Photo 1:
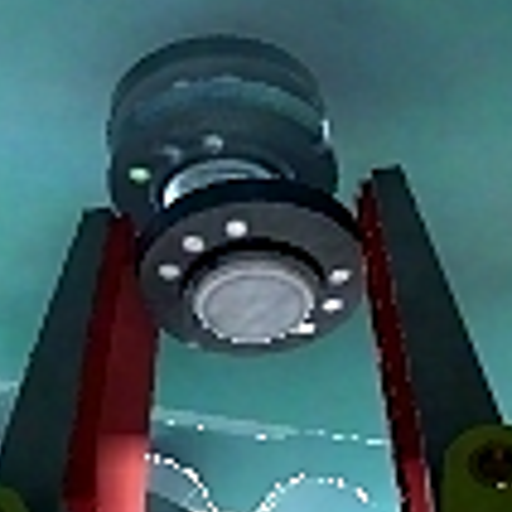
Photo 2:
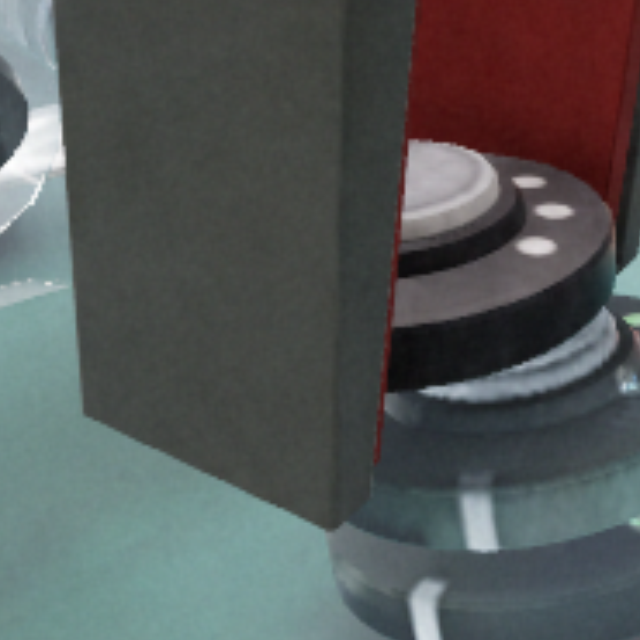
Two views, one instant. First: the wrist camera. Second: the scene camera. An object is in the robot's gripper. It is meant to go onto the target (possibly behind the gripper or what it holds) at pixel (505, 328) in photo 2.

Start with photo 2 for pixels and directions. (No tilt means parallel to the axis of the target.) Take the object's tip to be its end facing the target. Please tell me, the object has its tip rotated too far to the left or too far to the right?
Too far to the left.

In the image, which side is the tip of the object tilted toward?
Left

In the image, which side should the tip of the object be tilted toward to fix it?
Right

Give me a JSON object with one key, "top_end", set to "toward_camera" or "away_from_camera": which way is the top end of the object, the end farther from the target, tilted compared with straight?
{"top_end": "toward_camera"}

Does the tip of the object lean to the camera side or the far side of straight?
It leans to the far side, by 4°.

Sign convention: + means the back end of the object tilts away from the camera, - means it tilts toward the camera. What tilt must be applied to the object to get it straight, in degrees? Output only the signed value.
+4

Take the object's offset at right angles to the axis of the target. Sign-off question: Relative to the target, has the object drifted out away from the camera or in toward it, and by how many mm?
Out away from the camera, 2.4 mm

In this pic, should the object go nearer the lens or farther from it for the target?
Nearer

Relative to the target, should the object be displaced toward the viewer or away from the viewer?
Toward the viewer

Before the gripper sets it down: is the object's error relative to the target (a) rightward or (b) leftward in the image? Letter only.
b

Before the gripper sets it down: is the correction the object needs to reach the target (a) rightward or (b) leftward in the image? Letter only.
a
